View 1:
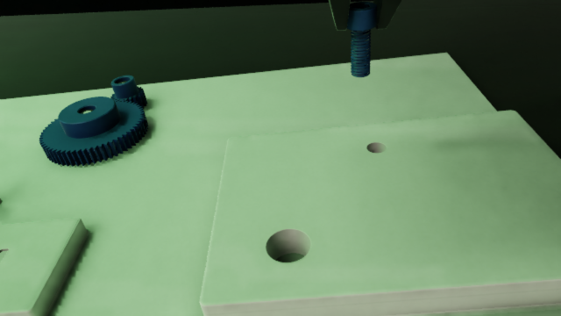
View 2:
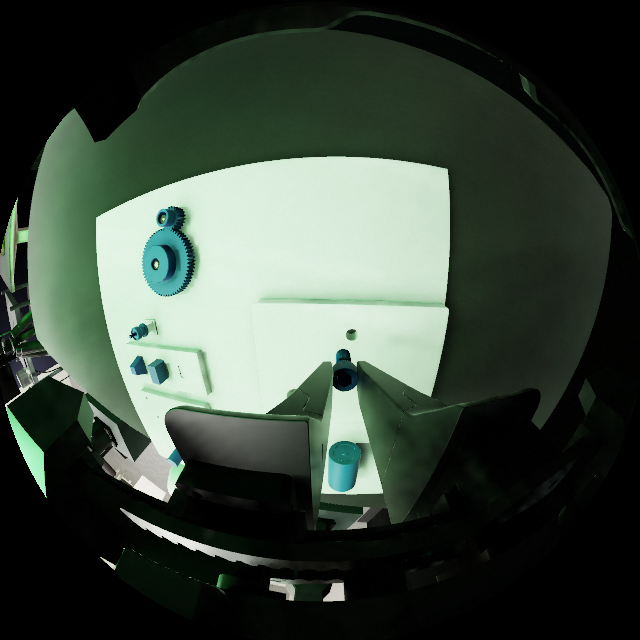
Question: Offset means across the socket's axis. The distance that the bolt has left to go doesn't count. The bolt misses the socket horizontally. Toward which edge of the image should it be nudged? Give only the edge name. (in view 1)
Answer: right
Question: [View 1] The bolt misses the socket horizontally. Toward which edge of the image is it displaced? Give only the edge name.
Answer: left
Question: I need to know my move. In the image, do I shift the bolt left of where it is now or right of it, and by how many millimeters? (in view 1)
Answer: Right of it, 7.5 mm
